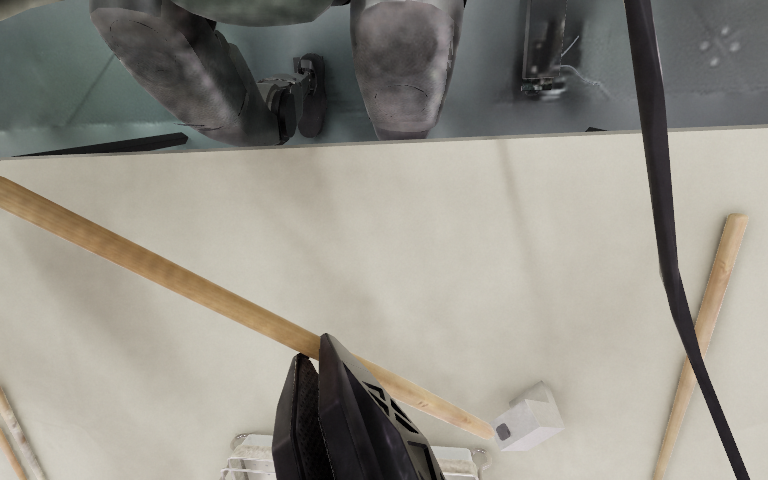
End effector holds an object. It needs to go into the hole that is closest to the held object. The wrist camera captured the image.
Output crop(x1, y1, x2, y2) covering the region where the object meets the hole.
crop(430, 380, 530, 480)
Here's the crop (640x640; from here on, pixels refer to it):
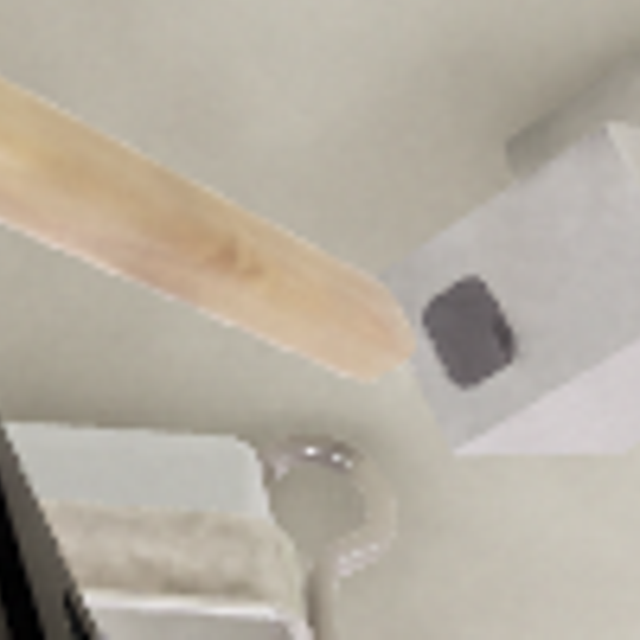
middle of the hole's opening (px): [468, 332]
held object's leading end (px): [375, 334]
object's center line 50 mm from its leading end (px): [155, 226]
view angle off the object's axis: 21°
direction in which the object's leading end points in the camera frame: [0.54, 0.52, 0.67]
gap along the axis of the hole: 1.8 cm
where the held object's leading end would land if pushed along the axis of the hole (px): [475, 338]
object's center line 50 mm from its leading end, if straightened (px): [41, 320]

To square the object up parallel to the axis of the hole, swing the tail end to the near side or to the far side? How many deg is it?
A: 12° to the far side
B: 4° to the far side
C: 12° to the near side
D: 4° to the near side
A

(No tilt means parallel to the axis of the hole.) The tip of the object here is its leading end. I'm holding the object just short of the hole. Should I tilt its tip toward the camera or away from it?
Toward the camera.

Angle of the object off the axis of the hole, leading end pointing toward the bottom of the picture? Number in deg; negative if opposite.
8
